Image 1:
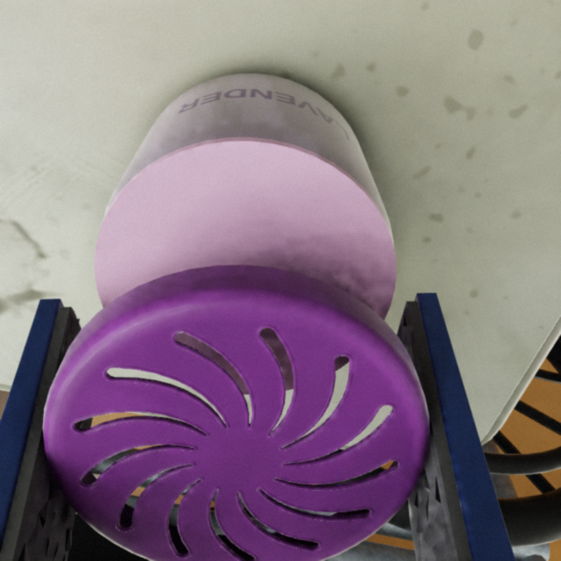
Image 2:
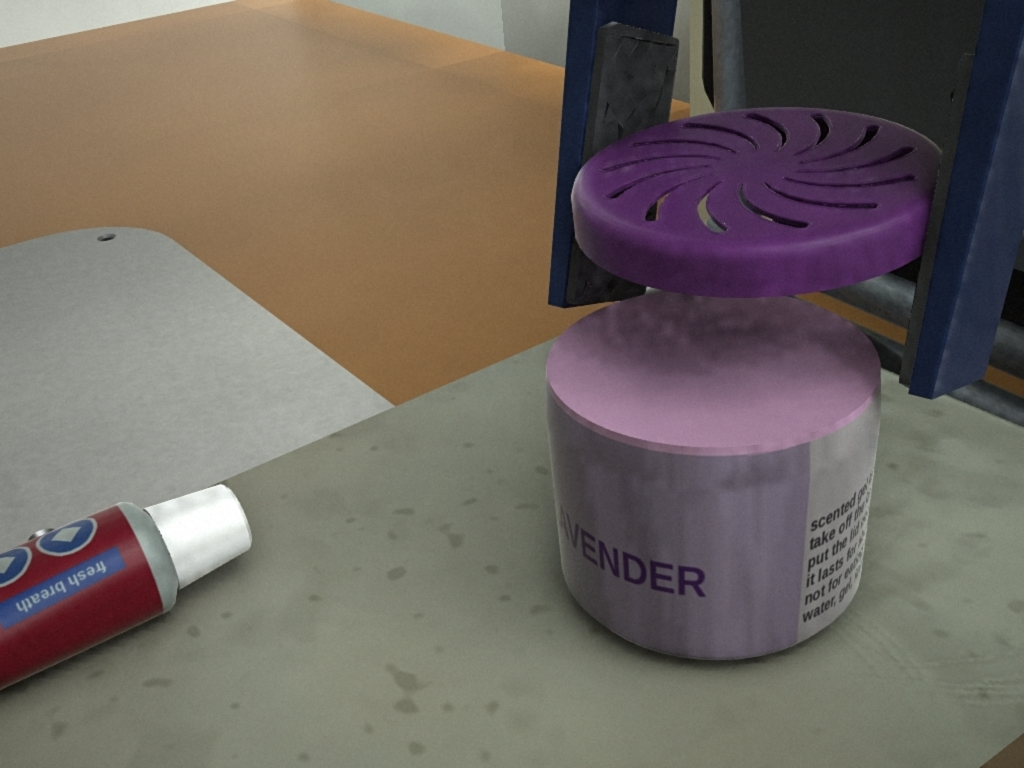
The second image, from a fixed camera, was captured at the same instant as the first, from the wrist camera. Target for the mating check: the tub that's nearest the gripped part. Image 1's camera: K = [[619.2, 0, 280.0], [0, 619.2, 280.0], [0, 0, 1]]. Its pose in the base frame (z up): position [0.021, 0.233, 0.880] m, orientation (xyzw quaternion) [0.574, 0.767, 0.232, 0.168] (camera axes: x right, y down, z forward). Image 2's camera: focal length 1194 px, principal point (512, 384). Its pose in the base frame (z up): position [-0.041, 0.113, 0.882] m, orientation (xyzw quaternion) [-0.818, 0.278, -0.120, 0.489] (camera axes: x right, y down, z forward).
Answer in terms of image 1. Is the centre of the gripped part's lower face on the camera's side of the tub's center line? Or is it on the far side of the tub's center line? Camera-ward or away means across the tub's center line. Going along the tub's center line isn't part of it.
Far side
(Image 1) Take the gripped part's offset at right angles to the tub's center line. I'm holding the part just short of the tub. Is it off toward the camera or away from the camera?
It's off away from the camera.
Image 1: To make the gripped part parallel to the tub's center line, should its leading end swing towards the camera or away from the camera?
Towards
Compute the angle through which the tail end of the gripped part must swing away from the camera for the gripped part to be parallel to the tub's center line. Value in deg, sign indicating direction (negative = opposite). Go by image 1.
3
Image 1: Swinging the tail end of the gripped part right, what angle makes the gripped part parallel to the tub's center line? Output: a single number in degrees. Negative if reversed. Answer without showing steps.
-1
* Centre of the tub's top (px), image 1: (246, 284)
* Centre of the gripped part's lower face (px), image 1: (239, 423)
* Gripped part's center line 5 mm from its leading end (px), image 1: (239, 445)
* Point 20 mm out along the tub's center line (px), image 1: (241, 352)
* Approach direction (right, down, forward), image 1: [-0.01, -0.55, 0.84]
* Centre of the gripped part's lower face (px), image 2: (756, 212)
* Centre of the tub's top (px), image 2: (709, 358)
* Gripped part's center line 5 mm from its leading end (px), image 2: (755, 184)
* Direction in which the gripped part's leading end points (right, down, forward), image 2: [0.12, 0.85, 0.52]
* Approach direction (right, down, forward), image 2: [0.08, 0.87, 0.49]
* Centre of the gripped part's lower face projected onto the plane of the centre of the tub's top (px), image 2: (753, 326)
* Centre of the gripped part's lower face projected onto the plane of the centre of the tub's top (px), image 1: (244, 342)
